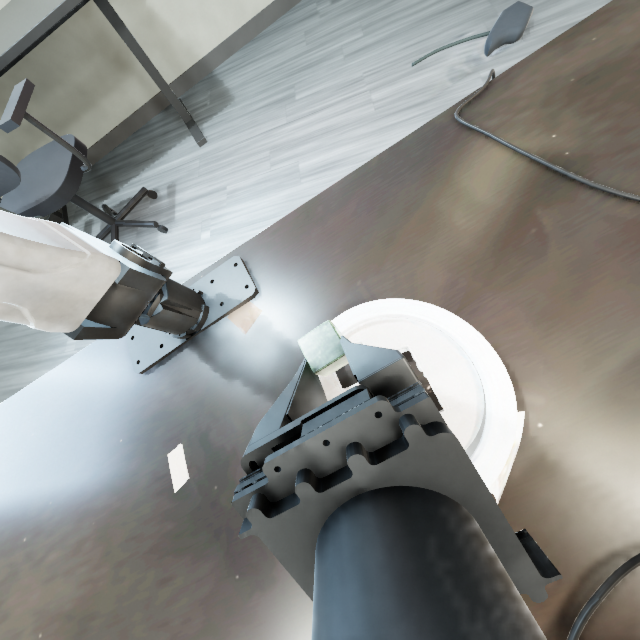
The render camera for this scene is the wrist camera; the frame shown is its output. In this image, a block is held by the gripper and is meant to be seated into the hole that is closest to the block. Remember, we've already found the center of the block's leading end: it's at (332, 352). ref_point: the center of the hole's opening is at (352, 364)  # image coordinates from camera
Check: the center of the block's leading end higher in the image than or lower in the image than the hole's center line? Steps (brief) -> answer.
Leading end at (332, 352), hole at (352, 364)
Gap along the axis ≈ 41.1 mm
Pushed straight in, it lands at (341, 358)
Its miss has a component of 6.5 px toward the top of the picture
Scale that way ≈ 1.03 px/mm
Offset = 6.5 / 1.03 = 6.3 mm
So: Higher

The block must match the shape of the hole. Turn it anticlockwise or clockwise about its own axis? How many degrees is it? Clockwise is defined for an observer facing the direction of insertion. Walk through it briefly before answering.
Across its leading end, its midline runs from (317, 362) to (347, 343)
Matched to the hole, that would run from (317, 360) to (348, 344)
So it's rolled about 6° anticlockwise
So: Clockwise, 6°
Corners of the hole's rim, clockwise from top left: (328, 356), (361, 341), (377, 373), (342, 389)
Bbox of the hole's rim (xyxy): [328, 341, 377, 389]
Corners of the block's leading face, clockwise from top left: (310, 347), (338, 328), (357, 358), (326, 377)
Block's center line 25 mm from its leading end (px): (323, 347)
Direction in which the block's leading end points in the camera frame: [0.32, 0.29, 0.90]
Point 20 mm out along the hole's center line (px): (349, 362)
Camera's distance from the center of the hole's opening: 23.3 cm
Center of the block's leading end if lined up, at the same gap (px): (345, 360)
